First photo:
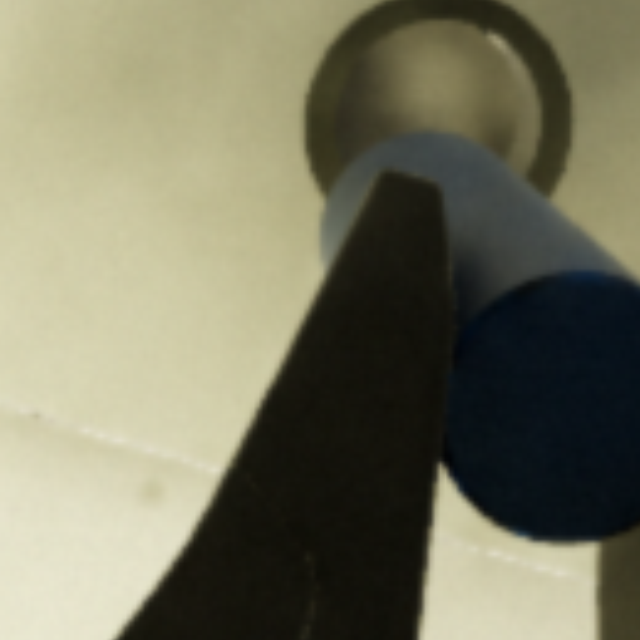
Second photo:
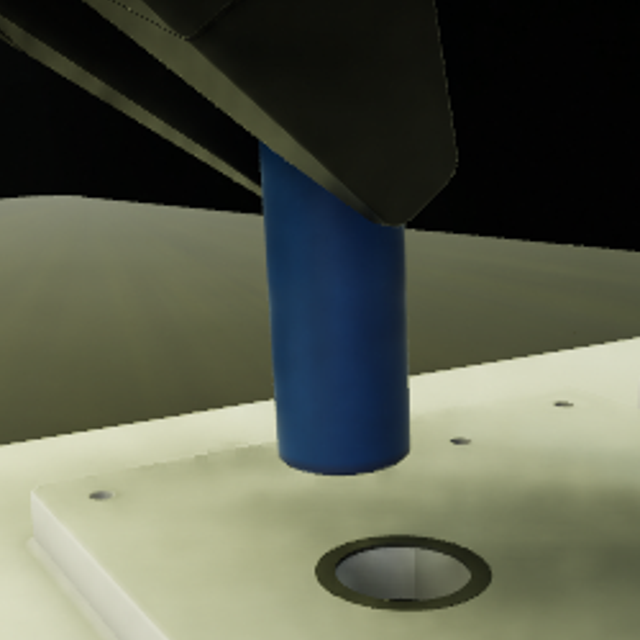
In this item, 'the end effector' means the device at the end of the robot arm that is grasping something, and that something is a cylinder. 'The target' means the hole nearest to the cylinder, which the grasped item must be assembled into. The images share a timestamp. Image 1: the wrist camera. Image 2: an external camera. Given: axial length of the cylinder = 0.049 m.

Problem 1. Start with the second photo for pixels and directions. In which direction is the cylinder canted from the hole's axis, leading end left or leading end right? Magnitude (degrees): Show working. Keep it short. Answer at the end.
Leading end at [344, 453]
30 mm back along its center line: [333, 205]
If it were straight, that would be at [342, 204]
The difference has a component of 9.3 px left
At about 8.74 px/mm, that's 9.3 / 8.74 = 1.1 mm
Its rear end leans asin(1.1 / 30) = 2° that way, so its leading end points right
=> Right, 2°

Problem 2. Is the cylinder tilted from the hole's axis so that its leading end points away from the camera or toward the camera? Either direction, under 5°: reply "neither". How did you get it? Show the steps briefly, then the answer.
If it were straight, the cylinder would be seen about 71° from end-on
It's seen about 70° from end-on
Its rear end leans 71 - 70 = 1° toward the camera, so its leading end points away from the camera
=> neither

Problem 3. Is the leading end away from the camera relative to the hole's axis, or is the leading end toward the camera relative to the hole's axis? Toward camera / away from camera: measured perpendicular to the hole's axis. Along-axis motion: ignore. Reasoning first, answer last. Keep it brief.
The second photo: leading end at [344, 453], hole at [402, 570]
The first photo: leading end at [424, 235], hole at [439, 125]
Let g be the gap along the axis, d the offset away from the second photo's camera, and s the offset to the right in the second photo
s ≈ -7.3 mm
In the second photo it looks 13.7 mm out along the axis: 0.91 g + 0.42 d + 0.01 s = 13.7
In the first photo it looks 3.5 mm out along the axis: 0.24 g - 0.92 d + 0.31 s = 3.5
Solving: g = 16.1 mm, d = -2.1 mm
=> Toward
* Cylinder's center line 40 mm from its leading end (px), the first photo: [541, 370]
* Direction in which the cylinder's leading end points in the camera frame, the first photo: [-0.13, -0.15, 0.98]
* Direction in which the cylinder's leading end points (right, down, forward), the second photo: [0.05, 0.96, 0.27]
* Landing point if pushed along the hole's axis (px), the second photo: [344, 576]
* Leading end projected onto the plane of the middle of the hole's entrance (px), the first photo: [385, 200]

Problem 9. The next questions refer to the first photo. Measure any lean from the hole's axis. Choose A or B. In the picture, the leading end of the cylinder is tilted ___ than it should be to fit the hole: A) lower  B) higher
B

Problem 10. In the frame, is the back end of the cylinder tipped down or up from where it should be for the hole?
down
